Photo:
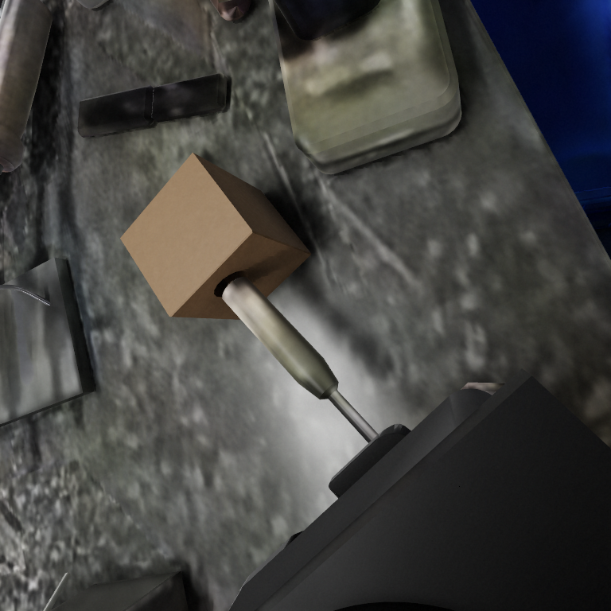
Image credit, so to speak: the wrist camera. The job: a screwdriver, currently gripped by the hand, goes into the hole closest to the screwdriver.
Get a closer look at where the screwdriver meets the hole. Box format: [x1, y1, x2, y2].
[160, 230, 330, 400]
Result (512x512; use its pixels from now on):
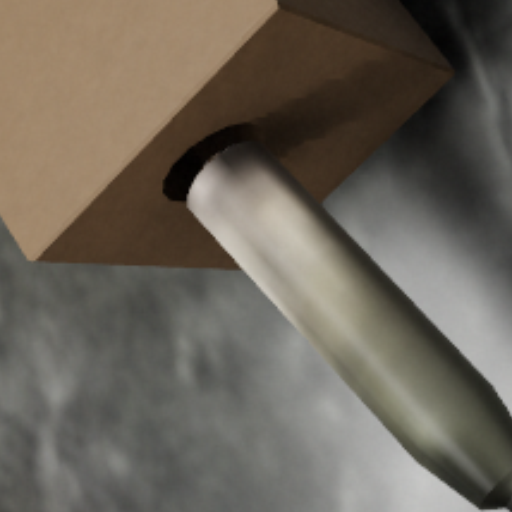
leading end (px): (219, 168)
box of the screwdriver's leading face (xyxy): [183, 135, 254, 201]
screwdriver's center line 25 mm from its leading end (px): (330, 289)
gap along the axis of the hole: 1.2 mm
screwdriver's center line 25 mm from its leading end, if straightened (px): (316, 306)
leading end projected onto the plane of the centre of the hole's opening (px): (214, 162)
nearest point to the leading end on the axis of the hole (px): (219, 169)
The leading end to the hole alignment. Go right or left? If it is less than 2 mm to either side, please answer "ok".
ok
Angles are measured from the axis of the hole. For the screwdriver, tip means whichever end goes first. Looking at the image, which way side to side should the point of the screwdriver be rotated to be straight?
Right
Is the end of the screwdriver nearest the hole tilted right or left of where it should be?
left
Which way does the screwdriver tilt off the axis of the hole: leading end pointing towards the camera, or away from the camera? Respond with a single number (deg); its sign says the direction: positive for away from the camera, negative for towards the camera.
3
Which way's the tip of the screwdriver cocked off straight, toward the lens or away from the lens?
Away
